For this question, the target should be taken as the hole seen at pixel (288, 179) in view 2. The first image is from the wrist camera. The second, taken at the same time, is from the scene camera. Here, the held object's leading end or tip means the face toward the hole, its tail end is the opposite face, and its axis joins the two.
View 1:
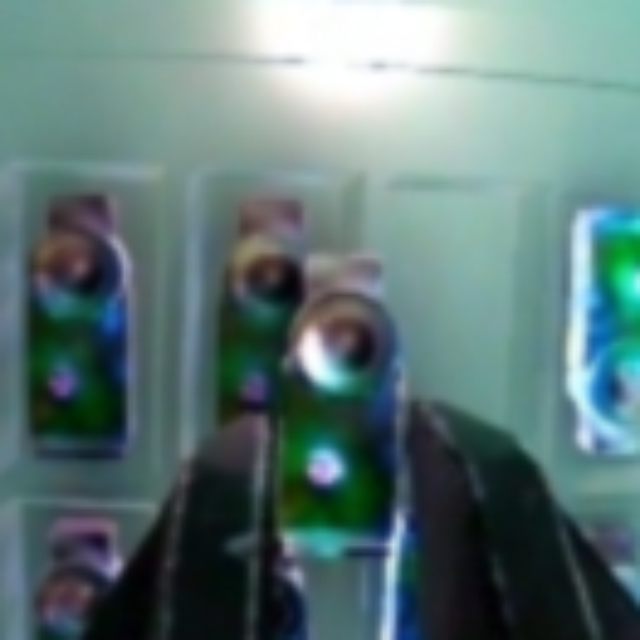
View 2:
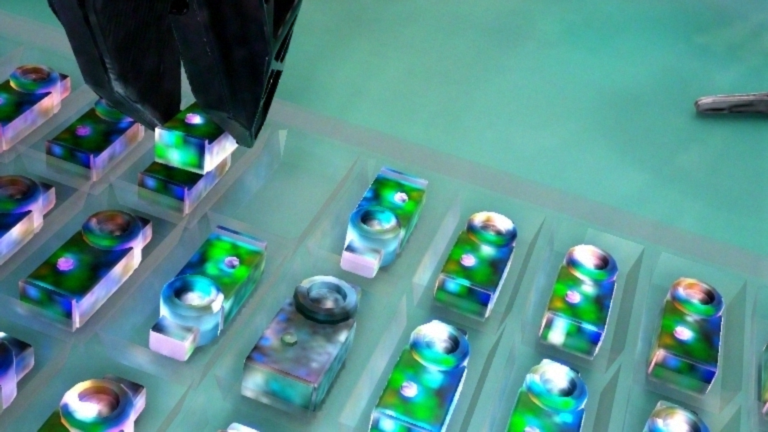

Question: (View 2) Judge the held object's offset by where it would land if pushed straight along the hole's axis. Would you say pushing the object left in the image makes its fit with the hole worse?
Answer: Yes

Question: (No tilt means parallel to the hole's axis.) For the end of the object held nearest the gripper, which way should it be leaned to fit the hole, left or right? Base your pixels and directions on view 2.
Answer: right

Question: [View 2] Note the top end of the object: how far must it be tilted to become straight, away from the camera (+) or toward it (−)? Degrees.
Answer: -5°

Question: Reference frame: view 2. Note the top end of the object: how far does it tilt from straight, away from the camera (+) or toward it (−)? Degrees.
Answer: 5°

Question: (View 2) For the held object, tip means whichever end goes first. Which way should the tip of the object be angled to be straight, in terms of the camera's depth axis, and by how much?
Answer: Away from the camera, 5°
